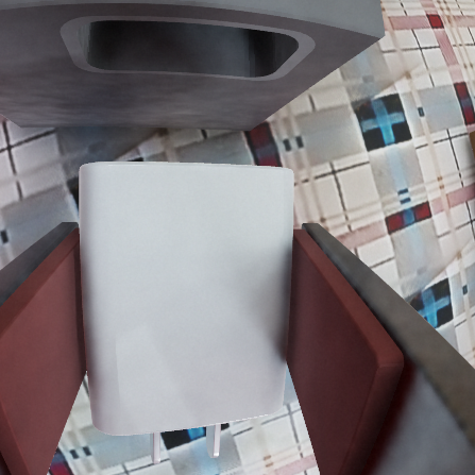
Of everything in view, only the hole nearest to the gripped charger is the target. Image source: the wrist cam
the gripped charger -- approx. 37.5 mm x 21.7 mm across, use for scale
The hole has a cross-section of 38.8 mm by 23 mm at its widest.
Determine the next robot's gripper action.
Twist the gripped charger 7° counterclockwise, as seen from its back end. Shift the gripped charger 2.5 mm closer to the camera. Then guide it straight in.
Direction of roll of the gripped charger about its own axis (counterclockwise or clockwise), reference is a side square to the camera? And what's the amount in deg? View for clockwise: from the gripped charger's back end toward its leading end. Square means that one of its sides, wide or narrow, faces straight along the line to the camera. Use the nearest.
14° clockwise
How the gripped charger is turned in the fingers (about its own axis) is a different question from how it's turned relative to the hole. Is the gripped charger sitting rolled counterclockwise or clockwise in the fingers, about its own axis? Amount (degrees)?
16° clockwise
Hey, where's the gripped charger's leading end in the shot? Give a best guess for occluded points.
(184, 168)
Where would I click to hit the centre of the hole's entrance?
(186, 51)
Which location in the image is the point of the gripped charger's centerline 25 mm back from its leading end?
(184, 303)
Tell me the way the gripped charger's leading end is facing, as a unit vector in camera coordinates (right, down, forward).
[0.00, -1.00, -0.09]
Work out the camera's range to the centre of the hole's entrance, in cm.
7.4 cm
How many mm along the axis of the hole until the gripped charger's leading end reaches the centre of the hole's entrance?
22.1 mm
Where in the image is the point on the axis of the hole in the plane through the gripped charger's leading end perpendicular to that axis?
(184, 167)
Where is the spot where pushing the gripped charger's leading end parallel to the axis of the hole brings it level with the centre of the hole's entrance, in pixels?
(186, 56)
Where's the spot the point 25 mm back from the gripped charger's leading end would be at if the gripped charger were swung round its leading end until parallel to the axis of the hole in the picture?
(182, 303)
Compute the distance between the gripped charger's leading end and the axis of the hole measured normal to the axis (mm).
2.5
